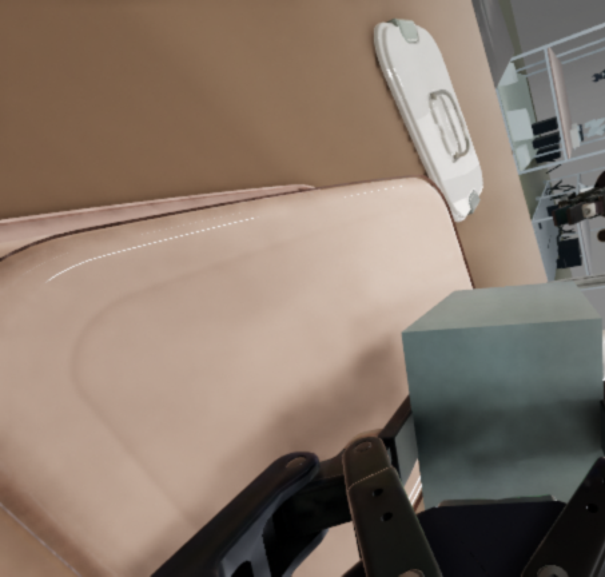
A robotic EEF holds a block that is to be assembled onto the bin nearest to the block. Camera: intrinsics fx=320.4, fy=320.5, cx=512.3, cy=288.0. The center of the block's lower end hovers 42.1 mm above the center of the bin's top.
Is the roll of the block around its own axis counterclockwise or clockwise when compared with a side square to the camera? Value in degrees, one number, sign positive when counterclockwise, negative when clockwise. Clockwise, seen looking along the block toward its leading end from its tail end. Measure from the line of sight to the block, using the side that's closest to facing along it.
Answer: +26

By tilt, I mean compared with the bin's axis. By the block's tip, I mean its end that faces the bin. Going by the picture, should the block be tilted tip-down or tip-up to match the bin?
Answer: tip-down

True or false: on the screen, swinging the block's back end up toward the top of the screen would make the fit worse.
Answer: False

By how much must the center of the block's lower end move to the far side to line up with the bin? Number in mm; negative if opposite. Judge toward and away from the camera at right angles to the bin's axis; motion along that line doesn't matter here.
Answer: +15

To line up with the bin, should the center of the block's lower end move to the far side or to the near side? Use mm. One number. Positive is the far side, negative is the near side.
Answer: +15

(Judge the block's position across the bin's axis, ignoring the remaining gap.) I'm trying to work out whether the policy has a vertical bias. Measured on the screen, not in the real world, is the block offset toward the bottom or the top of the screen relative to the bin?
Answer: Bottom

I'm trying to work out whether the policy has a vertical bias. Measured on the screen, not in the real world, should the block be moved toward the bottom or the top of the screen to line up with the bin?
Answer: Top

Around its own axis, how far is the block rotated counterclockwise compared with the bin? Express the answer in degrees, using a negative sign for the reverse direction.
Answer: -12

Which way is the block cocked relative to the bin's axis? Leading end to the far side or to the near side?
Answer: Near side
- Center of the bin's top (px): (395, 340)
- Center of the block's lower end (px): (442, 384)
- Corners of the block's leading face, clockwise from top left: (400, 331), (451, 290), (465, 414), (427, 528)
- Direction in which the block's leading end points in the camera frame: [-1.00, 0.07, 0.05]
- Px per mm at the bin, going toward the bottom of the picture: 1.6
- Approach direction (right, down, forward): [-0.94, 0.14, 0.30]
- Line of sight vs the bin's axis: 52°
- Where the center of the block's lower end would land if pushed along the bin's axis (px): (379, 388)
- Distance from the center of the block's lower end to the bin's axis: 32 mm
